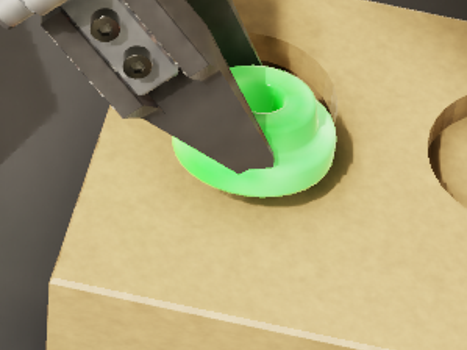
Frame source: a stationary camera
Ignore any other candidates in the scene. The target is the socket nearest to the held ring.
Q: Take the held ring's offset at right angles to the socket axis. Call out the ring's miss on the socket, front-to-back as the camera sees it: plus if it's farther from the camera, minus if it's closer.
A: -18 mm

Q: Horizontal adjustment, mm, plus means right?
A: -3 mm

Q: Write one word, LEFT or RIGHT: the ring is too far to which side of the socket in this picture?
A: RIGHT

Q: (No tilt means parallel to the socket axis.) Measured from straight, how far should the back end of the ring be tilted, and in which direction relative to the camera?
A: 12°, toward the camera

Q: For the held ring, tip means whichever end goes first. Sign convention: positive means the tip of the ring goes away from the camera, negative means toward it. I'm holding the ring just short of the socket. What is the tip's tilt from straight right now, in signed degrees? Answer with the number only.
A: -12

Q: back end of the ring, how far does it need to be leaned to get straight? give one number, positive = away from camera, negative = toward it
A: -12°
